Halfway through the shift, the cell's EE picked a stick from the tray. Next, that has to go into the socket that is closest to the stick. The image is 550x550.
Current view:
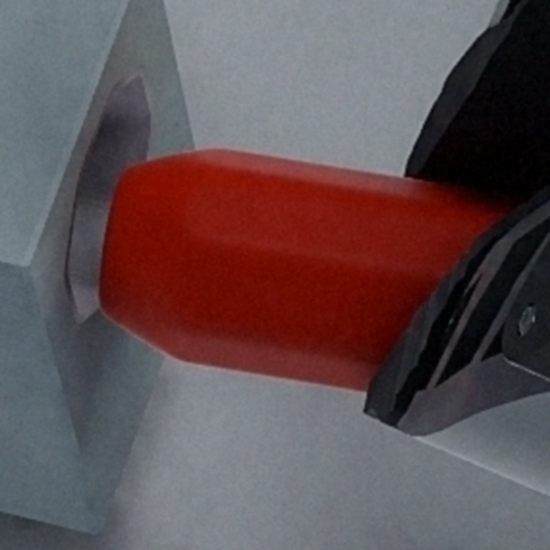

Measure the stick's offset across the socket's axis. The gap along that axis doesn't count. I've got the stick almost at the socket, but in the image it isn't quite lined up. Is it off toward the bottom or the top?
bottom

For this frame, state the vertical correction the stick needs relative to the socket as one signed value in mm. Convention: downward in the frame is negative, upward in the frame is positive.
+3.9 mm

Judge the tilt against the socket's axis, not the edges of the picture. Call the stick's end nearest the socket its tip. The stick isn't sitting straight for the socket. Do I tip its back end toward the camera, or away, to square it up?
Toward

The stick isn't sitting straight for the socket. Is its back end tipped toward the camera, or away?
Away

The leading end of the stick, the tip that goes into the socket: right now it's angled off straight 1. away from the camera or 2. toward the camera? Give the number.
2

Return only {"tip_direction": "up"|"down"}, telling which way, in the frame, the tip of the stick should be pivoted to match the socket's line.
{"tip_direction": "up"}

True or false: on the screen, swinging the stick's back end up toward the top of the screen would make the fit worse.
True

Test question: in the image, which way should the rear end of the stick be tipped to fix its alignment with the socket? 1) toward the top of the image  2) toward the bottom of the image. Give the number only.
2

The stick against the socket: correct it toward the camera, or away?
away

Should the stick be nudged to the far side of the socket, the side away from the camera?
Yes
